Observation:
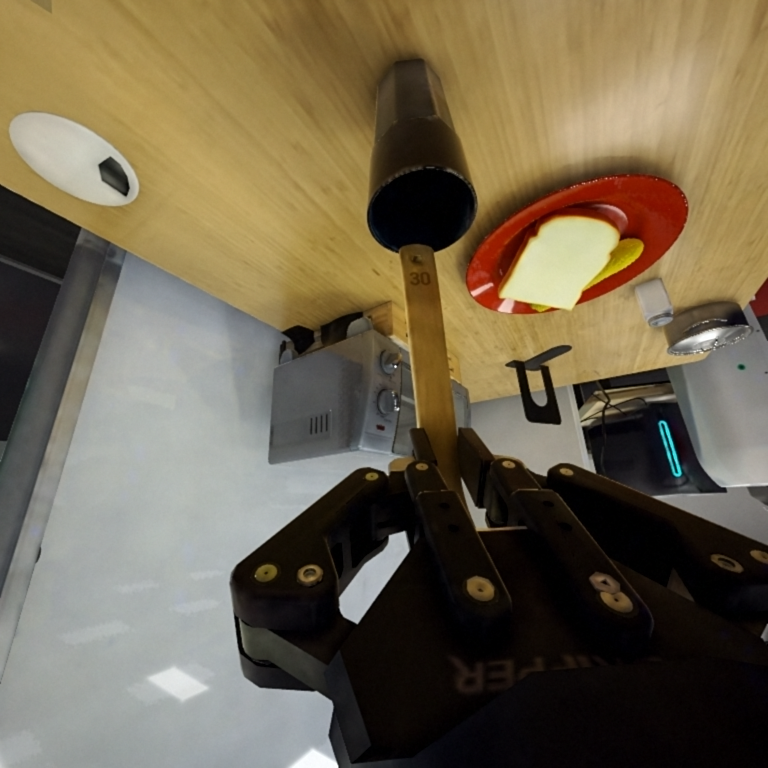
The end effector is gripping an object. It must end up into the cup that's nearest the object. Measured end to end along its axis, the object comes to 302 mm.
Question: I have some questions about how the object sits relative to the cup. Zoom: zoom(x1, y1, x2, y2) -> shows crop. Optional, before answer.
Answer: zoom(310, 70, 600, 360)
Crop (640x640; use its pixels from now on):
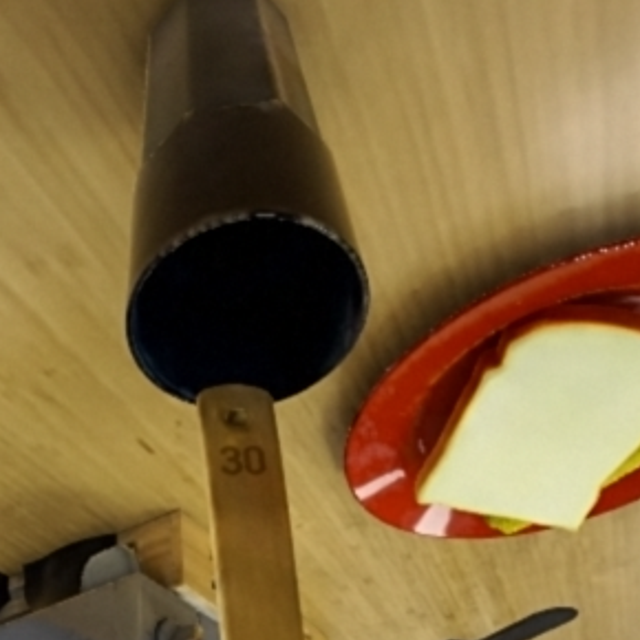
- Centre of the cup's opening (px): (246, 326)
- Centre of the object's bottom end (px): (231, 393)
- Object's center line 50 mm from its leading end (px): (245, 513)
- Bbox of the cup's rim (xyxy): [131, 219, 363, 407]
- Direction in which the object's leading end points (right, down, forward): [-0.04, -0.89, 0.46]

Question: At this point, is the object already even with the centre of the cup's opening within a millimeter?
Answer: No
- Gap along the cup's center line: 1.66 cm
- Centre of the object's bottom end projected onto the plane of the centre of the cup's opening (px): (227, 352)
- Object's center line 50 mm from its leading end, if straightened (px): (243, 526)

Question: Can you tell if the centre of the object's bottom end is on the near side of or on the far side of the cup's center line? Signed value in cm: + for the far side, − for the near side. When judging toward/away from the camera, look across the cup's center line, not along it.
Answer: +0.96

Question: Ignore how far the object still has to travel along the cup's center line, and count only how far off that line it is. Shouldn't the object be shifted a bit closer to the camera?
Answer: Yes

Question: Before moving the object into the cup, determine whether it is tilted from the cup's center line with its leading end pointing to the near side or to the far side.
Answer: Far side
